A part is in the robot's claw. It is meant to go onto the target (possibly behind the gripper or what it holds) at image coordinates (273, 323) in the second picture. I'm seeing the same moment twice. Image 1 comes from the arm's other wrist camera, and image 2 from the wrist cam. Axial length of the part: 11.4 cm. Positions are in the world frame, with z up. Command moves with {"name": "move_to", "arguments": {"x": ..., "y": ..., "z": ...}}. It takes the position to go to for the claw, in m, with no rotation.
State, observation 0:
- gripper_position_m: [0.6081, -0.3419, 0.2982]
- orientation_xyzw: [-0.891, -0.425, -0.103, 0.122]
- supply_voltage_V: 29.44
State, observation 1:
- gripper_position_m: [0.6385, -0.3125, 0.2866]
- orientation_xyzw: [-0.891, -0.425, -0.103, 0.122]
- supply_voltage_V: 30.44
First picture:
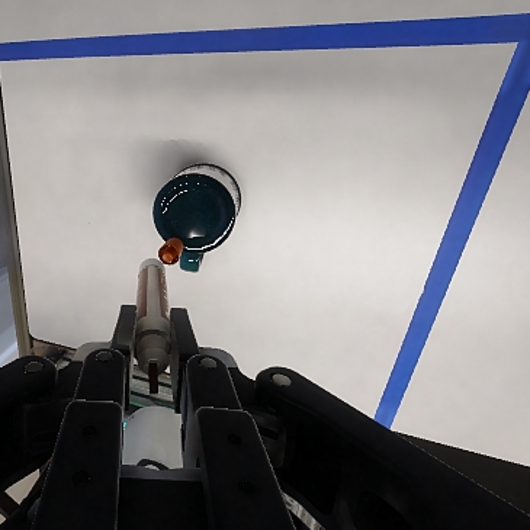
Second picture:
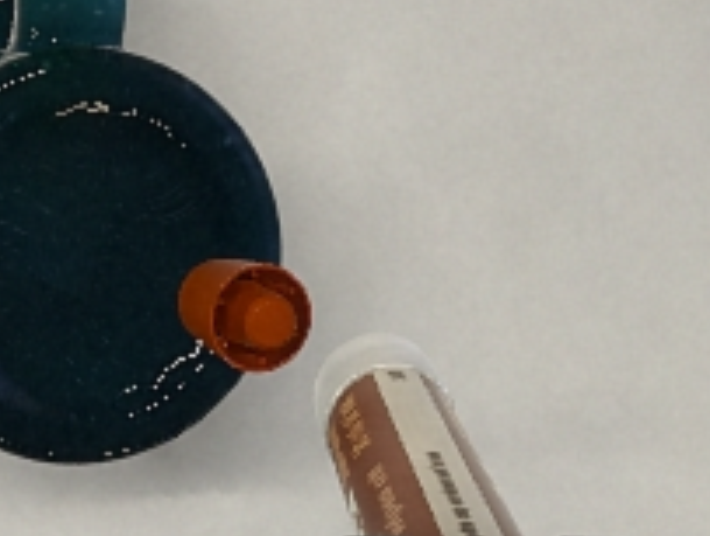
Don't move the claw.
{"name": "move_to", "arguments": {"x": 0.6385, "y": -0.3125, "z": 0.2866}}
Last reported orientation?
[-0.891, -0.425, -0.103, 0.122]
